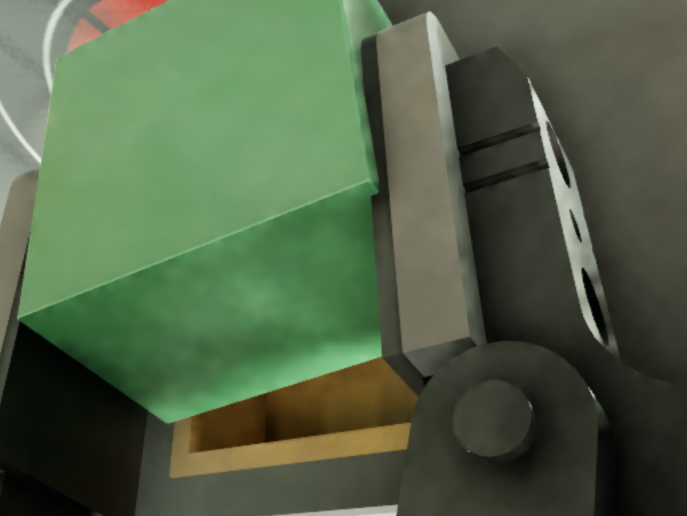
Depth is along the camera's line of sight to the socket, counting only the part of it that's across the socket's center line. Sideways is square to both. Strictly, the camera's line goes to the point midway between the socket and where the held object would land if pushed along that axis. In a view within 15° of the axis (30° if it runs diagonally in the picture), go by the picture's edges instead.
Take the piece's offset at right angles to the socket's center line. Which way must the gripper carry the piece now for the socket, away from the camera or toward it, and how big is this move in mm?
Toward the camera, 2.2 mm.

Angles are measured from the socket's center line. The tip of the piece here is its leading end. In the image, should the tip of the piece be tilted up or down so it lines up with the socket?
up

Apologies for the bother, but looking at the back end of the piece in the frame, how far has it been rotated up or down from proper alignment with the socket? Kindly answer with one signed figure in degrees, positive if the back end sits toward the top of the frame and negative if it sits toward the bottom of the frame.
+8°

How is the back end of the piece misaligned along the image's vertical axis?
Tilted up

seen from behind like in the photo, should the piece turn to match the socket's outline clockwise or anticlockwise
clockwise

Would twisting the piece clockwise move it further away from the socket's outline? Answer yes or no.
No

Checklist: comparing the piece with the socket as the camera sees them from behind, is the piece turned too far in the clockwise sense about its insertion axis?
No

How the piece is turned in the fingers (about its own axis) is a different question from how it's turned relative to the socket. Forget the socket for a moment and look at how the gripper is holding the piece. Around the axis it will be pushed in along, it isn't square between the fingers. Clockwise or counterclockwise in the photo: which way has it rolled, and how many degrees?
counterclockwise, 5 degrees

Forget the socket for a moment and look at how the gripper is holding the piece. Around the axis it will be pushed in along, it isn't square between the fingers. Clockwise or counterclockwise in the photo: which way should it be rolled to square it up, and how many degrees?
clockwise, 5 degrees

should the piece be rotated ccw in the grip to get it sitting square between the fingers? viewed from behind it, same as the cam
no
